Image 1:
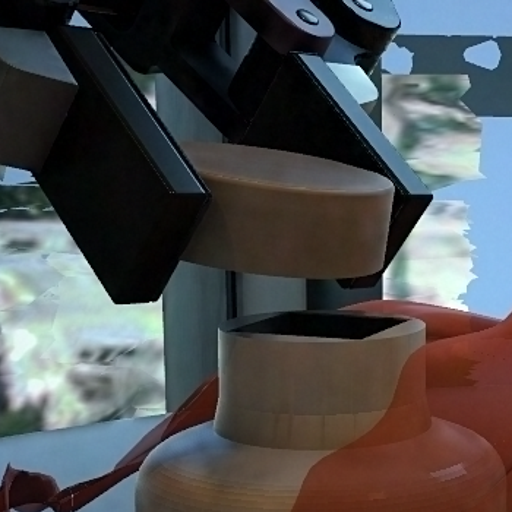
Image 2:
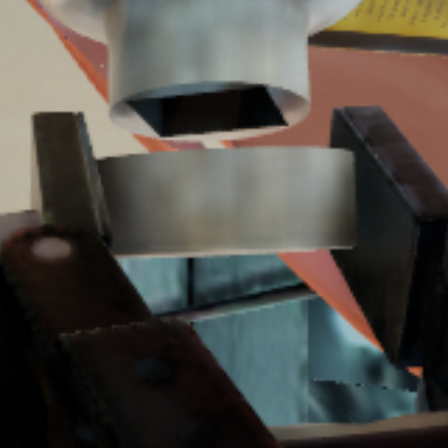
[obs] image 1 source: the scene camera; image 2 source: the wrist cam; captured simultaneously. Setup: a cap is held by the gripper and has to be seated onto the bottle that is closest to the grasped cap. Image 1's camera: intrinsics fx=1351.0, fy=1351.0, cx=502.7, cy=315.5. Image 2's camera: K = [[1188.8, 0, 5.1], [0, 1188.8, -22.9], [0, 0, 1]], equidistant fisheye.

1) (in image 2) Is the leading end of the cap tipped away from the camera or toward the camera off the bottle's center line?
toward

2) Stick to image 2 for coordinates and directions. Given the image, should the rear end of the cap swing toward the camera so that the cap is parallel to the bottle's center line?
yes

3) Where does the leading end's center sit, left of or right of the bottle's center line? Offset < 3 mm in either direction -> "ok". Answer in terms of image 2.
ok

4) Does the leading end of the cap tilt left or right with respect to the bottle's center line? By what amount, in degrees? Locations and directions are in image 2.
left, 1°

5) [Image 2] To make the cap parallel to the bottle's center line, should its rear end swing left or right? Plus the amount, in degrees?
left, 1°

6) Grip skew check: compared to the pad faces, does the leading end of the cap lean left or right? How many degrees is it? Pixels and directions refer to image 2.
0°

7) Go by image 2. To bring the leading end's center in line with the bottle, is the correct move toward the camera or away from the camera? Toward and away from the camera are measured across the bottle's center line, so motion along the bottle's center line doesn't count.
away

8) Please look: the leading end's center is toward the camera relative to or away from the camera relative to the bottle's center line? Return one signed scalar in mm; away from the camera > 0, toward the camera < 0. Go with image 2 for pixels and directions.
-12.8
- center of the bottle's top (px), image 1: (323, 324)
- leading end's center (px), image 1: (256, 246)
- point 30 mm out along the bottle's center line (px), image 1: (321, 122)
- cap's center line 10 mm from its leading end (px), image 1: (264, 182)
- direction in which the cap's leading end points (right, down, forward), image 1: [-0.16, 0.96, 0.22]
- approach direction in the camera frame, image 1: [-0.01, 0.99, 0.15]
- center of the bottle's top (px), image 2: (209, 113)
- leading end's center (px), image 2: (213, 162)
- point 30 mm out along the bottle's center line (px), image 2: (213, 310)
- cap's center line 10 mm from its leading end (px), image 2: (215, 233)
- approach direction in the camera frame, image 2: [0.03, -0.92, 0.40]
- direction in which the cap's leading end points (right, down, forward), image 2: [-0.01, -0.97, 0.24]
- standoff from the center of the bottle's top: 11.0 mm
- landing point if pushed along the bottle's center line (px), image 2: (211, 87)
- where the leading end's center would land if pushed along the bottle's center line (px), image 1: (257, 317)

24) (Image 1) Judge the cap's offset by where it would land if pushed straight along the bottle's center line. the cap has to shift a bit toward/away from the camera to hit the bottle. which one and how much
toward, 8.2 mm

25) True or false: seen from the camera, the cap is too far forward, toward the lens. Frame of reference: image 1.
False

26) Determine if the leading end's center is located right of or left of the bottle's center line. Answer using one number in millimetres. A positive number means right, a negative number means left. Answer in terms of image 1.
-9.8

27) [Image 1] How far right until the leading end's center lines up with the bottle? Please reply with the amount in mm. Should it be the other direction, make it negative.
9.8
